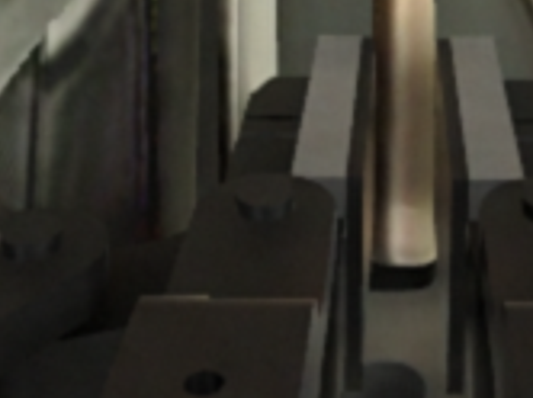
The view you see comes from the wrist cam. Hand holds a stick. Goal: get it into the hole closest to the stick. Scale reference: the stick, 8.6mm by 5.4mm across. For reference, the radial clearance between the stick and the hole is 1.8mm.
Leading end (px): x=402, y=255
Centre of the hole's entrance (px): x=387, y=268
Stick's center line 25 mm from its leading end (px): x=405, y=66
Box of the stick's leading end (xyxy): [367, 242, 438, 268]
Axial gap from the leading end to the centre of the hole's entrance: 3.2 mm
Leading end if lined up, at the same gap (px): x=386, y=245
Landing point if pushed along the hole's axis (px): x=403, y=277
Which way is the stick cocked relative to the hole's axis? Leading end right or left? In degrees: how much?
Left, 1°
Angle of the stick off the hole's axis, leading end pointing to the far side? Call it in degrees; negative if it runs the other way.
-2
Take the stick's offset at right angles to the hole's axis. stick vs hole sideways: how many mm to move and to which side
1.9 mm, left
